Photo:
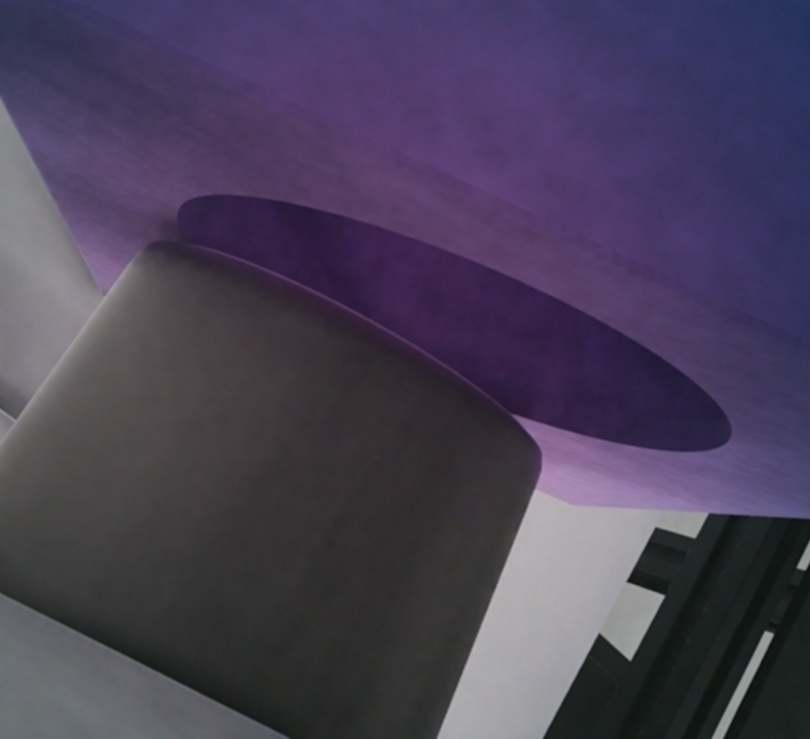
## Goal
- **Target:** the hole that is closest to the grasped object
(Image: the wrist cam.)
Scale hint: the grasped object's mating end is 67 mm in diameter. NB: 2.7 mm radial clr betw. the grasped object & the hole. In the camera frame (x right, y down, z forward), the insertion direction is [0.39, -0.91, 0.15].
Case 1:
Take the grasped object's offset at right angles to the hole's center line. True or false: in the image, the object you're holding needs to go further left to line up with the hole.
False

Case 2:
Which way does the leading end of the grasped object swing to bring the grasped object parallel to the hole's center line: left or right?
left

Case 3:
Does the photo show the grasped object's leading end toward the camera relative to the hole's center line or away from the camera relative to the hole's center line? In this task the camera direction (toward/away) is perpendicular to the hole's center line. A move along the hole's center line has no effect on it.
away

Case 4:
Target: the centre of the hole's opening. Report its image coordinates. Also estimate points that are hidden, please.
[442, 336]

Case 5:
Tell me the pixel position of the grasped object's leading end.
[345, 351]

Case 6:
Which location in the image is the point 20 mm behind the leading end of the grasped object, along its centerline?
[275, 481]

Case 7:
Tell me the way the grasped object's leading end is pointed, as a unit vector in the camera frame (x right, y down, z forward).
[0.47, -0.87, 0.15]

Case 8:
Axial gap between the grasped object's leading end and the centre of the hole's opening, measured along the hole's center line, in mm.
5 mm

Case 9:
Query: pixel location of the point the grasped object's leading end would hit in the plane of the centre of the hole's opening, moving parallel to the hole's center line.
[358, 321]

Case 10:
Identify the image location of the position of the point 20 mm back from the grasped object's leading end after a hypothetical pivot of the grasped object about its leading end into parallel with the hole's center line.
[286, 486]

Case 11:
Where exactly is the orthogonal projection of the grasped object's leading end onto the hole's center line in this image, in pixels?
[428, 370]
